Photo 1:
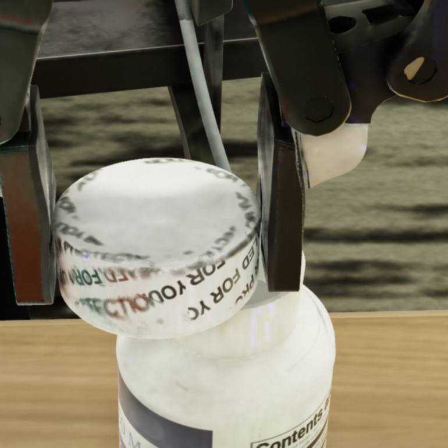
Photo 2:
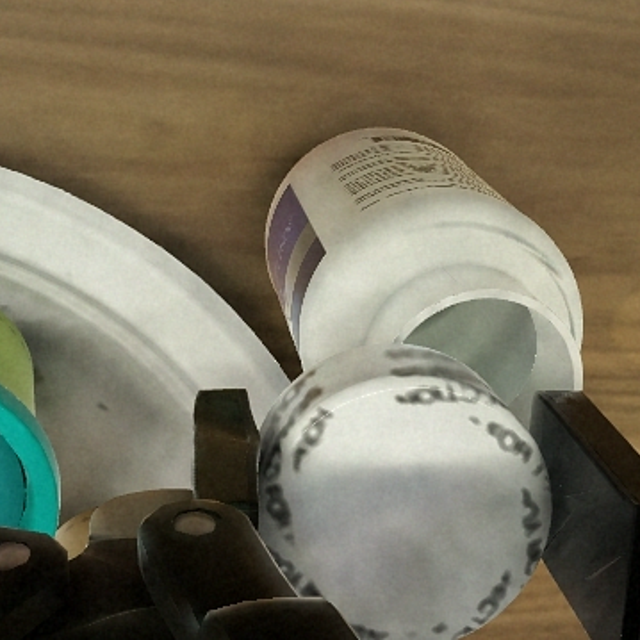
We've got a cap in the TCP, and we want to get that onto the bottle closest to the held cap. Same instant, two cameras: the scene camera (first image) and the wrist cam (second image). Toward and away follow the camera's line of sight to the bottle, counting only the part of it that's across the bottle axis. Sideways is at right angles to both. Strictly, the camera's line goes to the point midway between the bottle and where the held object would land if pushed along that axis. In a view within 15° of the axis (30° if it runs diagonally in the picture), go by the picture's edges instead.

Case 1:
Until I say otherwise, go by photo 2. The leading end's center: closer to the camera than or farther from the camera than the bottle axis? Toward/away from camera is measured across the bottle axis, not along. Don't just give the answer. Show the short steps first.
Photo 2: leading end at x=382, y=466, bottle at x=480, y=390
Photo 1: leading end at x=159, y=282, bottle at x=229, y=259
Let g be the gap along the axis, d the offset away from photo 2's camera, and s the offset to the right in photo 2
s ≈ -17.6 mm
In photo 2 it looks 1.4 mm out along the axis: 0.48 g + 0.87 d + 0.09 s = 1.4
In photo 1 it looks -5.0 mm out along the axis: 0.77 g - 0.53 d + 0.37 s = -5.0
Solving: g = 3.1 mm, d = 1.7 mm
Final answer: Farther

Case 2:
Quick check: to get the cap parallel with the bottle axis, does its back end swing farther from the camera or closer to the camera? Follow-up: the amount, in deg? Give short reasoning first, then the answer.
Leading end at x=382, y=466
10 mm back along its center line: x=395, y=495
If it were straight, that would be at x=396, y=500
The difference has a component of 5.4 px closer to the camera
At about 6.49 px/mm, that's 5.4 / 6.49 = 0.8 mm
Its back end leans asin(0.8 / 10) = 5° that way, so its leading end points farther from the camera
Final answer: Farther, 5 degrees

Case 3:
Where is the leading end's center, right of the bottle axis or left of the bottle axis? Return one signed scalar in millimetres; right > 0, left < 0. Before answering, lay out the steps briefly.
Leading end at x=382, y=466, bottle at x=480, y=390
Gap along the axis ≈ 3.1 mm
Pushed straight on, it lands at x=377, y=456
Its miss has a component of 121.3 px left
Scale that way ≈ 6.9 px/mm
Offset = 121.3 / 6.9 = 17.6 mm
Final answer: -17.6
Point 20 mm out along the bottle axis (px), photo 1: x=232, y=180
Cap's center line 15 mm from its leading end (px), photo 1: x=157, y=218
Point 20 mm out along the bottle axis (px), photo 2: x=523, y=453
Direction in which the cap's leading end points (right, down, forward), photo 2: [-0.06, -0.22, 0.97]
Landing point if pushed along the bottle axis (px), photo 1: x=159, y=294

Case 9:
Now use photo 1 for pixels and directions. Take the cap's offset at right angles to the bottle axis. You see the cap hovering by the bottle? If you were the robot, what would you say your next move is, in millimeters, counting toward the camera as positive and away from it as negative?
-11.1 mm

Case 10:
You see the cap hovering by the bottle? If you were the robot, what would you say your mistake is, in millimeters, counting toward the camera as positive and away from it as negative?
+11.1 mm
